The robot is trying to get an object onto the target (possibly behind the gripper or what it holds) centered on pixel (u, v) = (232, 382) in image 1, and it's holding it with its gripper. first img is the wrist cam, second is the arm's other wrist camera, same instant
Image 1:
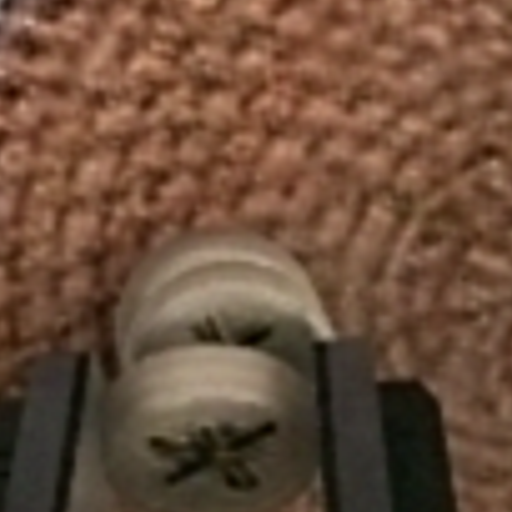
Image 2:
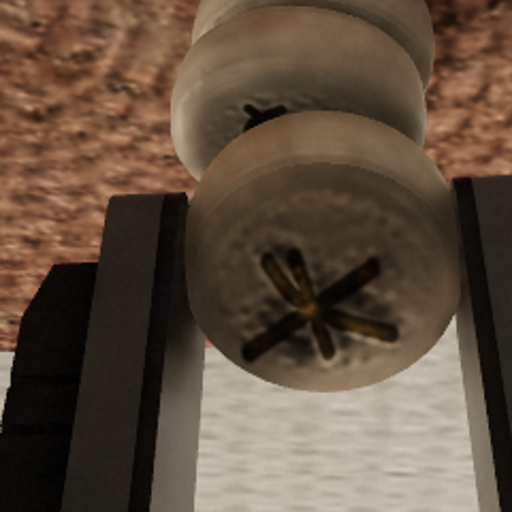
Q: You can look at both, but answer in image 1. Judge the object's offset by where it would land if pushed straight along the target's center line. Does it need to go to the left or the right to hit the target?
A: right

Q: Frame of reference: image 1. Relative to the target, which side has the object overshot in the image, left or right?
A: Left

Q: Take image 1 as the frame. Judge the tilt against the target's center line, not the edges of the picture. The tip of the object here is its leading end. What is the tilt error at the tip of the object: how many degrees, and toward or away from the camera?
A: 21° toward the camera

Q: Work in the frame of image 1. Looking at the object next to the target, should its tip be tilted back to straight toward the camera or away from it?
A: Its tip should be tilted back away from the camera.

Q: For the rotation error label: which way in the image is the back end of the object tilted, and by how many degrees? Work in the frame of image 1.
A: Left, 3°

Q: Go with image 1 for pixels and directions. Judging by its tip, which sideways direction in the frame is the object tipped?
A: Right

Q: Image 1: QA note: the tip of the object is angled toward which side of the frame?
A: Right

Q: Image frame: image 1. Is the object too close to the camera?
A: Yes.

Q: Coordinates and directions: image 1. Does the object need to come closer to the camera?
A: No.

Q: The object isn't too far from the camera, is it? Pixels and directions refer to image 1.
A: No, it isn't.
